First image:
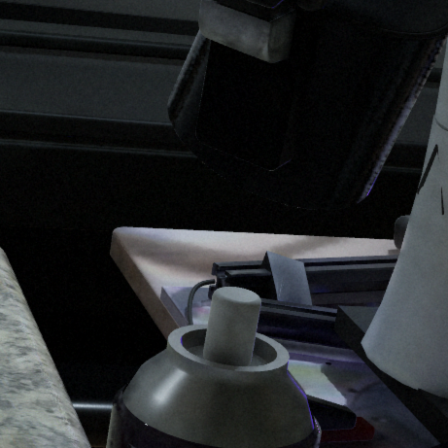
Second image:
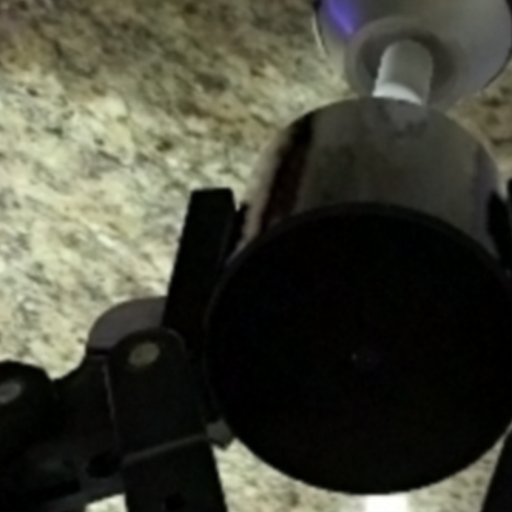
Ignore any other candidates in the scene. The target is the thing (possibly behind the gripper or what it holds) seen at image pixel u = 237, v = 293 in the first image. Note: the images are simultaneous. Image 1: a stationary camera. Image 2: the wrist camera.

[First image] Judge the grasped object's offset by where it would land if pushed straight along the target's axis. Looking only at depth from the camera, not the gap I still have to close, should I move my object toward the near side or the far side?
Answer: Toward the far side.
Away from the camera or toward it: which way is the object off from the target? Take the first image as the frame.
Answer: toward
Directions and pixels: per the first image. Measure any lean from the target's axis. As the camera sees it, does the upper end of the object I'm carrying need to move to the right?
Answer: No
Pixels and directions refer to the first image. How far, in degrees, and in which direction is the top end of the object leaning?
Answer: 14° to the right
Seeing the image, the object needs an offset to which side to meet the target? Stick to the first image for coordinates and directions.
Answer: The left
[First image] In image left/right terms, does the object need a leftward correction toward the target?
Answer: Yes
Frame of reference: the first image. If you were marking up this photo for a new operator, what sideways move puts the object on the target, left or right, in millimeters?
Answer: Left, 1.8 mm
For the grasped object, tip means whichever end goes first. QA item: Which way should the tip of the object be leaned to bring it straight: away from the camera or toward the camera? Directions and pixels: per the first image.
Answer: The tip should be leaned 15° toward the camera.
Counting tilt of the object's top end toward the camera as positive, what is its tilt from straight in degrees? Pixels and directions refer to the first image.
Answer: 15°
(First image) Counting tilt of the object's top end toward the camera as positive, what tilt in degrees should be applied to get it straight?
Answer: -15°
